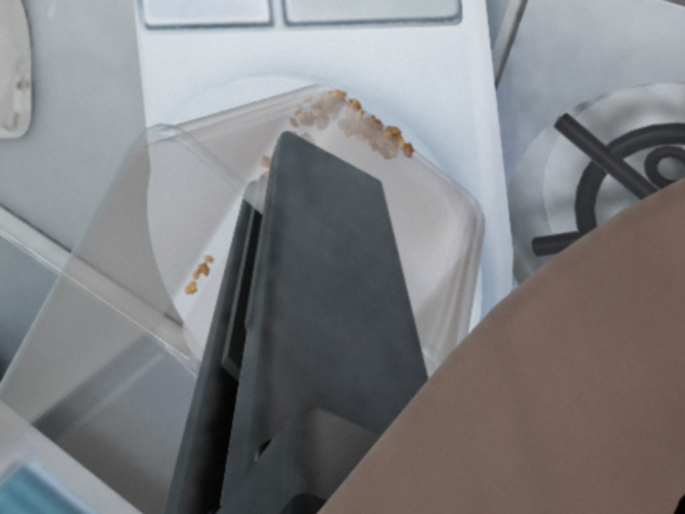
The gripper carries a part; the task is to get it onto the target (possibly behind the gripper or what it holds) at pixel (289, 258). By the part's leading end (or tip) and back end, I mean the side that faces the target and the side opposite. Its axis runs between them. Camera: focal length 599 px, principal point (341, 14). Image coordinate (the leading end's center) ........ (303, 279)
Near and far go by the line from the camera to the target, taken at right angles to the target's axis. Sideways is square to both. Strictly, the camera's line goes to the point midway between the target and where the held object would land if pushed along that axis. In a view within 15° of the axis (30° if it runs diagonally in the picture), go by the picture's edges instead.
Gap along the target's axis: 0.0151 m

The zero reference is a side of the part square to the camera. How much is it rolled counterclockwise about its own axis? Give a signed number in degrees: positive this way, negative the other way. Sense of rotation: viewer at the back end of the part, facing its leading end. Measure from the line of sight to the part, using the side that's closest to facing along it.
4
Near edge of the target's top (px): (398, 135)

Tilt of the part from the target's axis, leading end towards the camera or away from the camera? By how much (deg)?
Away, 6°
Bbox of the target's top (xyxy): [146, 78, 476, 431]

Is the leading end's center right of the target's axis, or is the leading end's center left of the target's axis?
Right

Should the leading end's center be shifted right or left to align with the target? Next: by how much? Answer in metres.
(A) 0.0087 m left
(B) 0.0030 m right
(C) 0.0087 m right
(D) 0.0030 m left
A
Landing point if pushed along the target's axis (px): (324, 256)

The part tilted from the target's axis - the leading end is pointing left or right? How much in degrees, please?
0°
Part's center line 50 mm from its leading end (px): (223, 373)
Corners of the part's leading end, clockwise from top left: (319, 68), (500, 209), (289, 471), (152, 332)

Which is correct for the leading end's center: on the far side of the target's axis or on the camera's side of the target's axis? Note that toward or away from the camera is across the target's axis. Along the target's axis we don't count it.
Camera's side

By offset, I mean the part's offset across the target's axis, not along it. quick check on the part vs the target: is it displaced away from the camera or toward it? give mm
toward the camera, 12.8 mm
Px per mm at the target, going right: 2.7
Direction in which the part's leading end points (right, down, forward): [0.37, -0.09, 0.93]
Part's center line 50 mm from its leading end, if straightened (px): (213, 384)
